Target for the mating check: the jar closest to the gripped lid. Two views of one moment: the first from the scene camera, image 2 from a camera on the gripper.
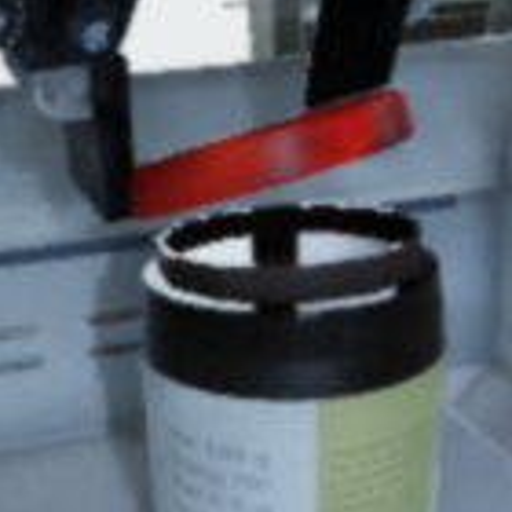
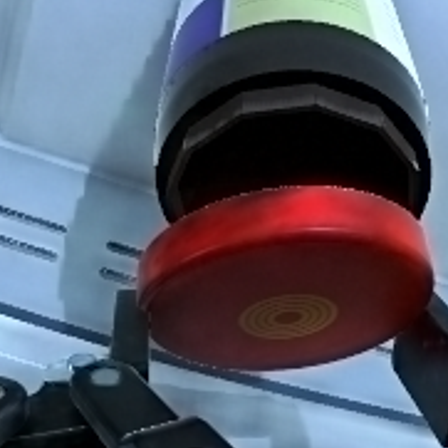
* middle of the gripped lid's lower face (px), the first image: (266, 177)
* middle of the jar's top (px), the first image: (285, 229)
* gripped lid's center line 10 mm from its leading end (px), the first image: (255, 133)
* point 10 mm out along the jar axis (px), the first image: (285, 182)
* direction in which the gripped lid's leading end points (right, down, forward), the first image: [0.29, 0.93, 0.24]
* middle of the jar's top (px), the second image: (294, 212)
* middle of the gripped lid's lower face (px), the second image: (283, 272)
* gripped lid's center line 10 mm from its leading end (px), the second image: (287, 313)
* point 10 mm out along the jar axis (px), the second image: (294, 245)
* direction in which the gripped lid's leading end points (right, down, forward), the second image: [0.04, -0.78, 0.63]
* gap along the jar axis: 10.0 mm
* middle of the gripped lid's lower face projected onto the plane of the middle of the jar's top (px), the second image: (283, 239)
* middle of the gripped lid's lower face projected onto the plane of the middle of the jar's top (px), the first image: (268, 222)

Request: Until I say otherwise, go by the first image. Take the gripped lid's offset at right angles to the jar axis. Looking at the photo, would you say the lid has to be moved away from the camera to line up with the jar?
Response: No

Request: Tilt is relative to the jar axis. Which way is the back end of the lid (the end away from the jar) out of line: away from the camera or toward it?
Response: Away from the camera

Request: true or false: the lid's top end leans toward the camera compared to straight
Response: false

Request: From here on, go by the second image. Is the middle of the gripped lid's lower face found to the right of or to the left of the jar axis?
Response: left

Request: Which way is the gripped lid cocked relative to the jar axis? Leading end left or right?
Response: left
